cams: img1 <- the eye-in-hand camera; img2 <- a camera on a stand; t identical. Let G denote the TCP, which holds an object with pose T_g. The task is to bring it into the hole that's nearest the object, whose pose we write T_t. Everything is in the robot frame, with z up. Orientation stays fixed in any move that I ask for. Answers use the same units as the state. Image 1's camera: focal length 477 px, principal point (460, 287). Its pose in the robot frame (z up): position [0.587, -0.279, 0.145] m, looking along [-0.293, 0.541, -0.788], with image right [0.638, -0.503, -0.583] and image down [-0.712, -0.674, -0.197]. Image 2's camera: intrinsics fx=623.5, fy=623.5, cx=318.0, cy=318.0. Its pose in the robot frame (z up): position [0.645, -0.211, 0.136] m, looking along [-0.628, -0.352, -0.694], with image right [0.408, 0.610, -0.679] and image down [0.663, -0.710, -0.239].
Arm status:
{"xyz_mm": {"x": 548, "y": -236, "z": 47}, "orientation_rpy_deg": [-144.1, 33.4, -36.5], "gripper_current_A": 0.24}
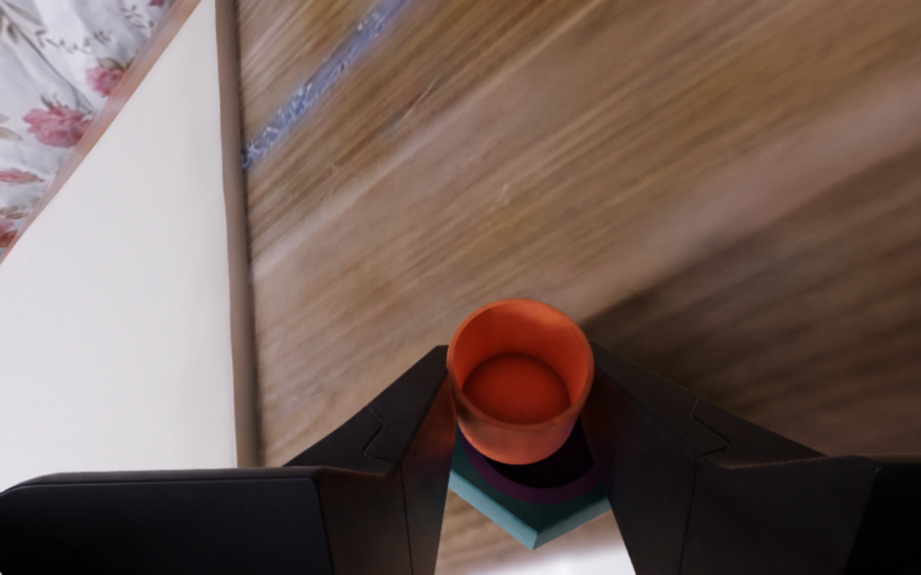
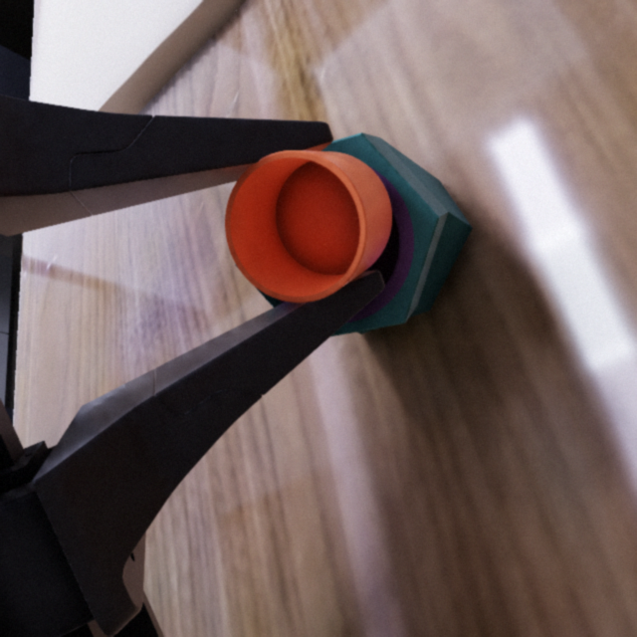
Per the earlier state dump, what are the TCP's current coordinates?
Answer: {"x": 548, "y": -236, "z": 47}
